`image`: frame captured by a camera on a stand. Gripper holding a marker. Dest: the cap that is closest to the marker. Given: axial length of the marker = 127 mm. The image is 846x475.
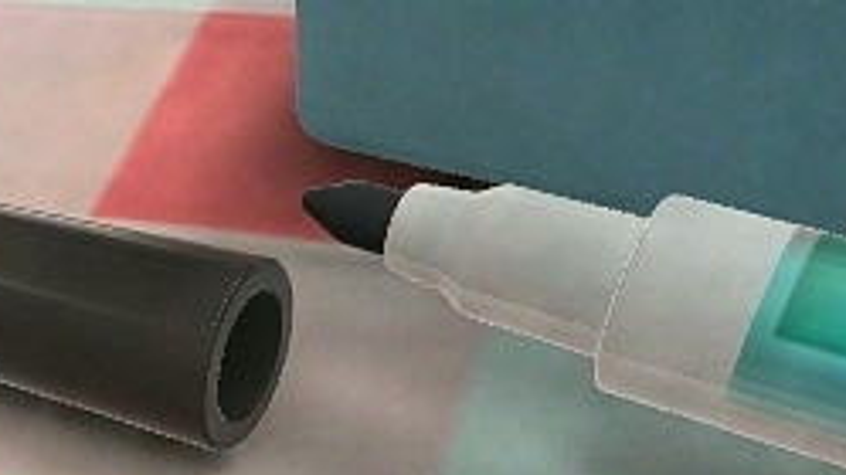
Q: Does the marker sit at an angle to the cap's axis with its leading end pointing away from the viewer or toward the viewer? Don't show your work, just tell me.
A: Toward
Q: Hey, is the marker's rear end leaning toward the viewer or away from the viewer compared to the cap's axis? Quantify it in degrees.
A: 4° away
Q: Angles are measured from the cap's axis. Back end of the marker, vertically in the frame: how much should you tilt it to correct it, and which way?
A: 3°, up
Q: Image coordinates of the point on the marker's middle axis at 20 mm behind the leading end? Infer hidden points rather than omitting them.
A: (548, 268)
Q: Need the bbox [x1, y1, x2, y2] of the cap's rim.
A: [218, 290, 280, 422]
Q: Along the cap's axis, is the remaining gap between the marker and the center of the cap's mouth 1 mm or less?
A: Yes
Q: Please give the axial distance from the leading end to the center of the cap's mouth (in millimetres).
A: 0.6
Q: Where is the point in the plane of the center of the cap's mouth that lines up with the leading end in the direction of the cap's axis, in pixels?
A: (297, 197)
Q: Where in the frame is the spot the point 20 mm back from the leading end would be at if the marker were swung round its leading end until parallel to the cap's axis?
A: (550, 251)
